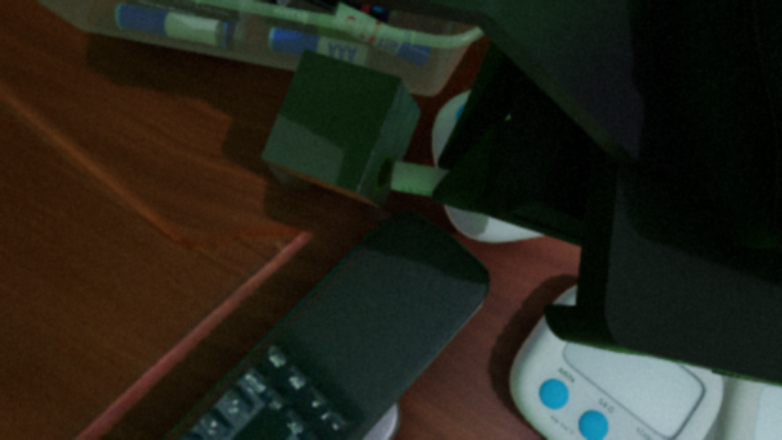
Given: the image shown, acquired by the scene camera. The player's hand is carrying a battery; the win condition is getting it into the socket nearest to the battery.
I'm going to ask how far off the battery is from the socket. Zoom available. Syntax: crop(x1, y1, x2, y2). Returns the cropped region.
crop(320, 90, 480, 250)
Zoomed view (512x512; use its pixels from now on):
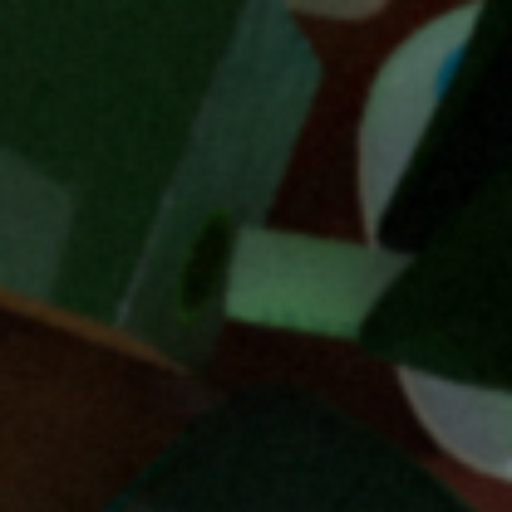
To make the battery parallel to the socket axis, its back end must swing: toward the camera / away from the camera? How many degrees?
toward, 13°
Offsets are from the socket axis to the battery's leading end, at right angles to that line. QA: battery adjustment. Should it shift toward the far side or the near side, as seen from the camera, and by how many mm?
Near side, 3 mm
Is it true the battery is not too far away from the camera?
No
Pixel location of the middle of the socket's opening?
[204, 265]
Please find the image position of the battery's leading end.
[230, 270]
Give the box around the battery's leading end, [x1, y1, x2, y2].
[222, 225, 238, 315]
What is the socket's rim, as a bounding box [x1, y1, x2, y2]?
[180, 215, 227, 315]
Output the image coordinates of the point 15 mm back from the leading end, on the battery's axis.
[364, 292]
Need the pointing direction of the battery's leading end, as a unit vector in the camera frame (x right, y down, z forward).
[-0.98, -0.17, 0.06]
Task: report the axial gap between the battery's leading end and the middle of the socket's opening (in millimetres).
2 mm
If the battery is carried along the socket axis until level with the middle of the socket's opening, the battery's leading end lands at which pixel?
[214, 265]
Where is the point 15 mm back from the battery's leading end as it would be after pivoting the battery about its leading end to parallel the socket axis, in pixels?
[355, 314]
